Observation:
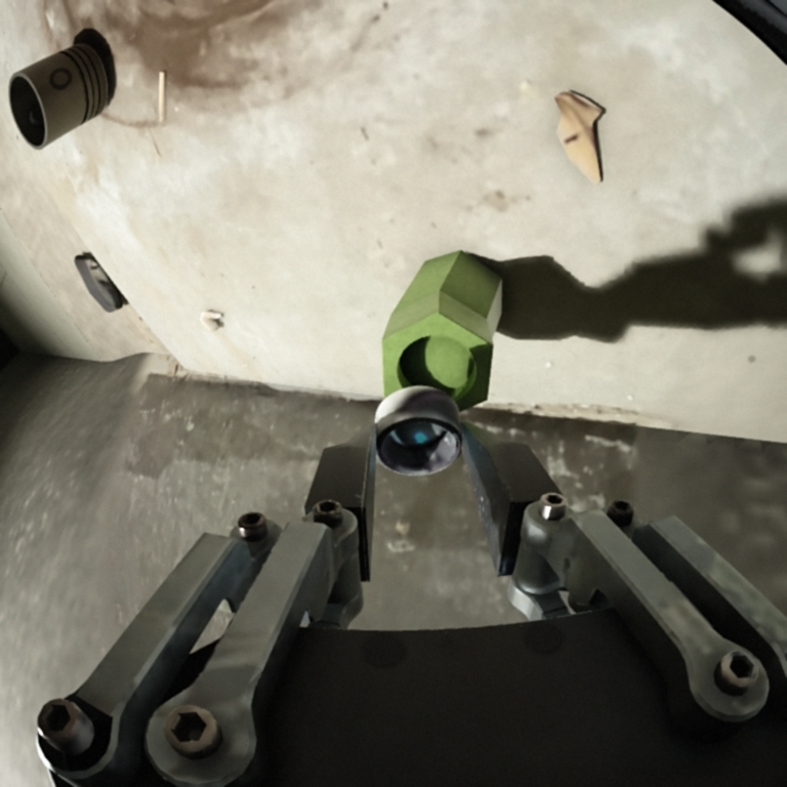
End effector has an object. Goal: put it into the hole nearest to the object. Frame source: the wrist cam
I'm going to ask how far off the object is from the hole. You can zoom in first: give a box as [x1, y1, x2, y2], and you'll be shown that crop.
[340, 320, 520, 500]
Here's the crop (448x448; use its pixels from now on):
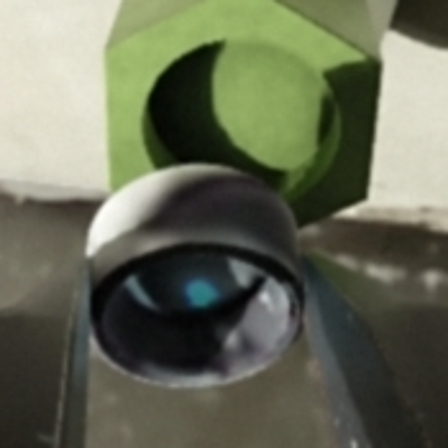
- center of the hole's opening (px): [240, 129]
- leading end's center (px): [192, 239]
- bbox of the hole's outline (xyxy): [141, 38, 340, 213]
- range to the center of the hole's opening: 15.2 cm
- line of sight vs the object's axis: 45°
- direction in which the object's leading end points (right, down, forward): [-0.01, -0.67, 0.74]
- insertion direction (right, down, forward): [0.11, -0.51, 0.85]
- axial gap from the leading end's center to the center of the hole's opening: 17.6 mm
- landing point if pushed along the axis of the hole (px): [199, 177]
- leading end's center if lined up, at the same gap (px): [238, 189]
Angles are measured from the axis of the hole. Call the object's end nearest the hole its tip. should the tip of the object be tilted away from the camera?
yes
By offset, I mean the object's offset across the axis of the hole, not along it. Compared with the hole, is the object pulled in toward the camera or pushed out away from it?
Pushed out
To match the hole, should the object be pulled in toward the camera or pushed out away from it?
Pulled in
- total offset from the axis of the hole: 10.8 mm
